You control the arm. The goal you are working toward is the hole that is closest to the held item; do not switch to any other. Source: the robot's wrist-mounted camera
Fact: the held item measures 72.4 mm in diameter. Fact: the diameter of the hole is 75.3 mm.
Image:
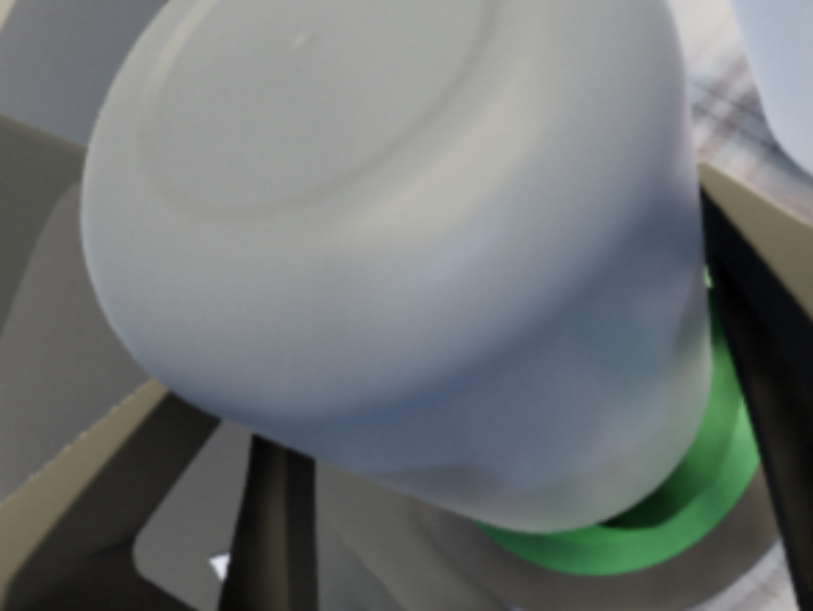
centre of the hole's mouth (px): (584, 385)
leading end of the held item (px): (544, 366)
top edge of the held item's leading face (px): (591, 222)
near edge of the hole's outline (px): (736, 423)
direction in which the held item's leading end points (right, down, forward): [0.25, 0.37, 0.90]
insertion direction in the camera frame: [0.45, 0.18, 0.87]
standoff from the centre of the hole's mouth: 17 mm
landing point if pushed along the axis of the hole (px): (574, 374)
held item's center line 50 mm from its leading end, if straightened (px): (409, 329)

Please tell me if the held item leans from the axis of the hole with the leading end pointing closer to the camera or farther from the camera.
farther

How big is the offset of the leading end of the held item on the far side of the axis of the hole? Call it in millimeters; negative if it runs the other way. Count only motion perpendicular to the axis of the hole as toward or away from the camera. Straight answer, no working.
3

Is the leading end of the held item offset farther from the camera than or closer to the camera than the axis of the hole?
farther

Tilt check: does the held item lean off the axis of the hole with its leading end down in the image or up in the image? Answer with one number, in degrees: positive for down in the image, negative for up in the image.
13

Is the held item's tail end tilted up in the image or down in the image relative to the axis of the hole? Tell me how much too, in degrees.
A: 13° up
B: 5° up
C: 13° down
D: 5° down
A
